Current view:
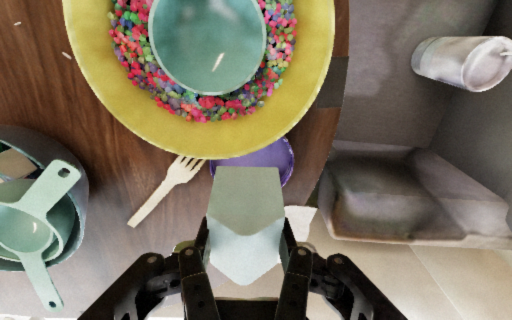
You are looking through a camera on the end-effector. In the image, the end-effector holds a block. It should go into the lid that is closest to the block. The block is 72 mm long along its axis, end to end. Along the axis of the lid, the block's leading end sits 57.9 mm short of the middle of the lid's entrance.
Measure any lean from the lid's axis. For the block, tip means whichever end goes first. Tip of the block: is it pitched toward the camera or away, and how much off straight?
Toward, 4°
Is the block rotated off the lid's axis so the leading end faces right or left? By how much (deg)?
right, 1 degree
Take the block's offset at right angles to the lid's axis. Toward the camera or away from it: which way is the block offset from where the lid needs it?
Toward
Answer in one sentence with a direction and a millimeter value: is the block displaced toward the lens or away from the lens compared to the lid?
It is displaced 9 mm toward the lens.
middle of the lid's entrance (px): [251, 165]
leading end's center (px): [246, 190]
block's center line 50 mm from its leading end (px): [245, 235]
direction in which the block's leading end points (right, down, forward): [-0.02, -0.54, 0.84]
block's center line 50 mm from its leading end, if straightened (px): [246, 232]
